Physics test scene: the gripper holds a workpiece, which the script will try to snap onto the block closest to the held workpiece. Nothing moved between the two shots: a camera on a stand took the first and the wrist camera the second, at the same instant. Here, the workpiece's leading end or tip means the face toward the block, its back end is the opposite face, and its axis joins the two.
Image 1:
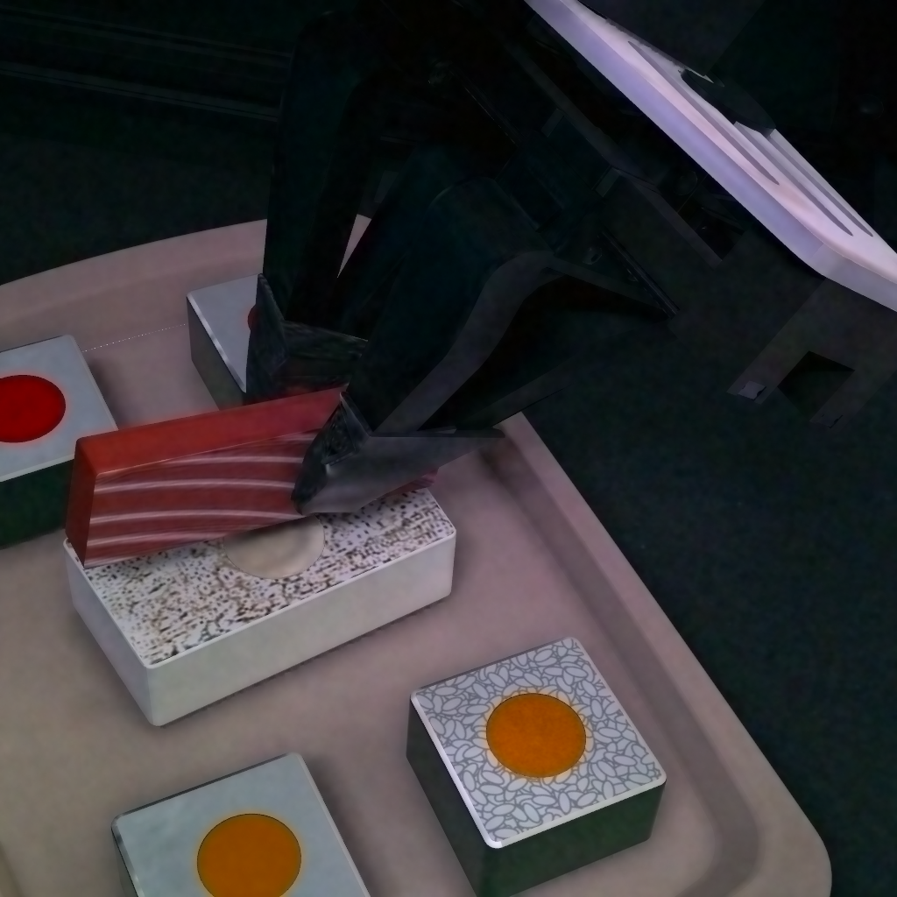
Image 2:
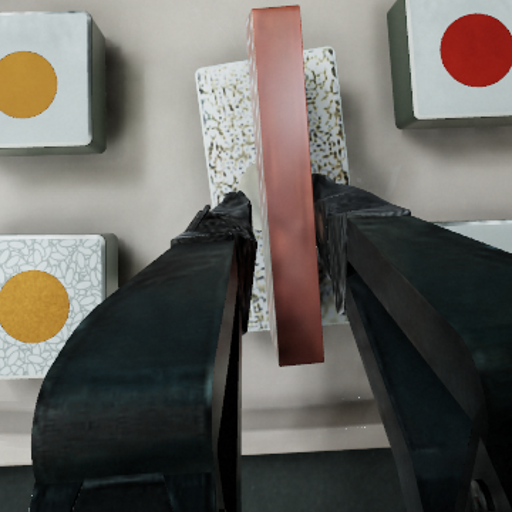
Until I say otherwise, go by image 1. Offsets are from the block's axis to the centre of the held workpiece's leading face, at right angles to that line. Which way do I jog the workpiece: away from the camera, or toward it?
away
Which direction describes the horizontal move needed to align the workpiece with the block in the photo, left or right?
Right
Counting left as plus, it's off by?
1 mm
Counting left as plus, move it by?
-1 mm
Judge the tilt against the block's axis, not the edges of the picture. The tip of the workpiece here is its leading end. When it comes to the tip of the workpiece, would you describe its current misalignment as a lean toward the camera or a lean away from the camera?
Toward
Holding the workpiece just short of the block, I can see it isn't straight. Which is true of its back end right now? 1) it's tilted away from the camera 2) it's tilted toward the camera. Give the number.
1
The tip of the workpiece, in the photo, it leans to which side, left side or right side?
left
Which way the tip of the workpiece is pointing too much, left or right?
It points too much to the left.
